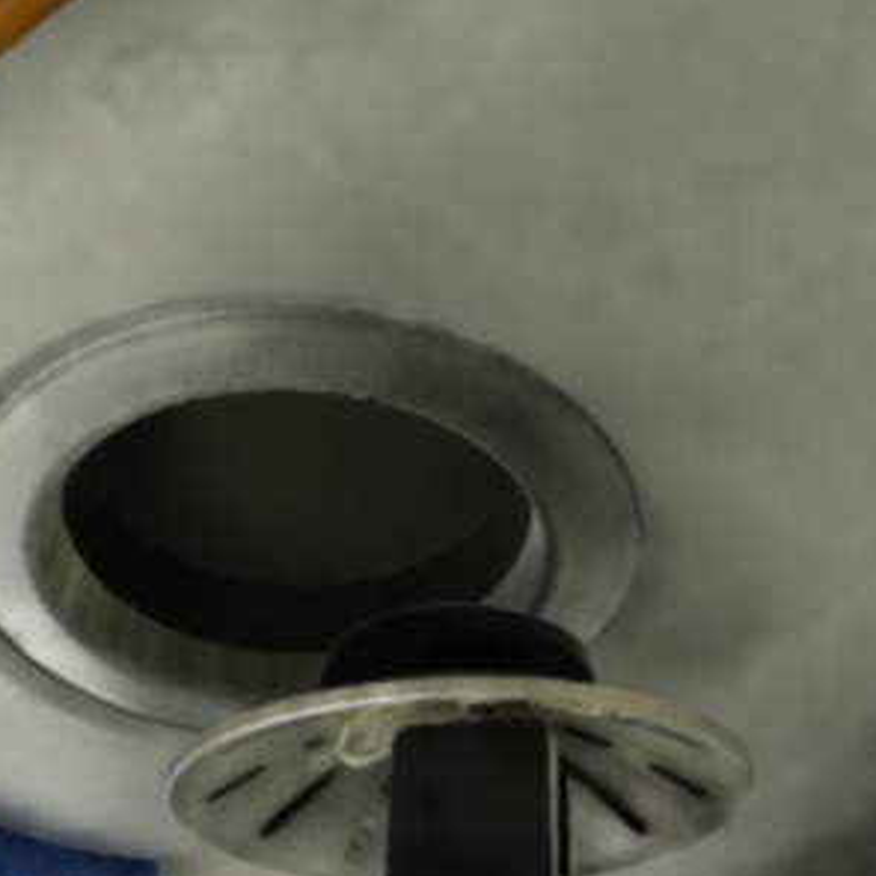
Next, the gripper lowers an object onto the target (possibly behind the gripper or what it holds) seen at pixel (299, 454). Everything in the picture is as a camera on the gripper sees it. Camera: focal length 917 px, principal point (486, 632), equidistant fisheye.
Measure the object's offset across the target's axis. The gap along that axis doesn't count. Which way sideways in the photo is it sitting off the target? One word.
right

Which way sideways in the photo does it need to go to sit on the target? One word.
left

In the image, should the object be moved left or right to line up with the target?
Left

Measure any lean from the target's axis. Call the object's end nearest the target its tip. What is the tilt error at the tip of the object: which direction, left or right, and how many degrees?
Right, 2°

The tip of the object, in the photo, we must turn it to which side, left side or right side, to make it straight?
left

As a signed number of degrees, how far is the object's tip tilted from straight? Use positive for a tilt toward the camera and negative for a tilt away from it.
+3°

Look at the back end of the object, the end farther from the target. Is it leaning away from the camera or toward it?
Away

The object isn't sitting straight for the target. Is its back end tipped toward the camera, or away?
Away

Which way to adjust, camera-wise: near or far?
Far.

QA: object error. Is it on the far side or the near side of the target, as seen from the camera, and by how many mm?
Near side, 4.3 mm

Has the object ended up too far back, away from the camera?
No
